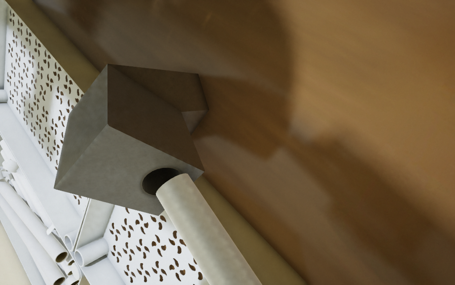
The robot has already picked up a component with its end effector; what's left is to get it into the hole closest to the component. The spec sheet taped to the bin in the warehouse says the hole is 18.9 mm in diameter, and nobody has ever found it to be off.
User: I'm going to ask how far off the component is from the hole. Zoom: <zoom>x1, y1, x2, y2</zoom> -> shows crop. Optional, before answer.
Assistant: <zoom>70, 105, 250, 285</zoom>
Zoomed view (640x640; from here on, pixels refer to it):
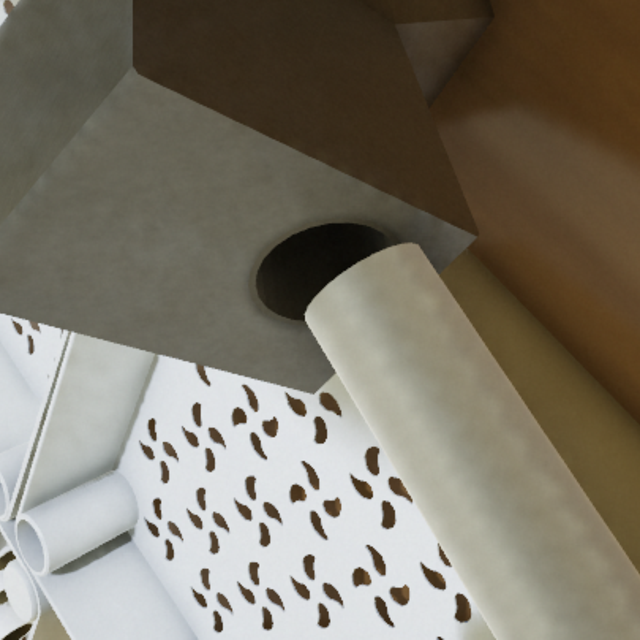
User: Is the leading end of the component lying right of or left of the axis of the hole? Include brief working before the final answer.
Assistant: Leading end at [364, 284], hole at [329, 274]
Gap along the axis ≈ 4.8 mm
Pushed straight in, it lands at [357, 257]
Its miss has a component of 31.6 px right
Scale that way ≈ 7.66 px/mm
Offset = 31.6 / 7.66 = 4.1 mm
=> right
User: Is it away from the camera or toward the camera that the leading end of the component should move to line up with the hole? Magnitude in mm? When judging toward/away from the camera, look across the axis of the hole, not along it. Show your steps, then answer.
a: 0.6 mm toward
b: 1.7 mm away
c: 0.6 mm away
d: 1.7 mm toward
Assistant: Leading end at [364, 284], hole at [329, 274]
Gap along the axis ≈ 4.8 mm
Pushed straight in, it lands at [357, 257]
Its miss has a component of 8.6 px toward the camera
Scale that way ≈ 5.0 px/mm
Offset = 8.6 / 5.0 = 1.7 mm
=> b
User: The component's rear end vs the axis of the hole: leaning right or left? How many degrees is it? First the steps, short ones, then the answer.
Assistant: Leading end at [364, 284]
30 mm back along its center line: [491, 484]
If it were straight, that would be at [417, 490]
The difference has a component of 79.3 px right
At about 9.0 px/mm, that's 79.3 / 9.0 = 8.8 mm
Its rear end leans asin(8.8 / 30) = 17° that way, so its leading end points left
=> right, 17°
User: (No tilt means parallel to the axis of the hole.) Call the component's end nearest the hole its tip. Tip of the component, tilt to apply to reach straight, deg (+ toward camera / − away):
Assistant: -22°
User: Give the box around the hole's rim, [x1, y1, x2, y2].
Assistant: [255, 222, 398, 321]
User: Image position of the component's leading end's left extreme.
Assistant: [304, 319]
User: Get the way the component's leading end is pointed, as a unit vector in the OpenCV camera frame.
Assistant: [-0.58, -0.75, 0.32]
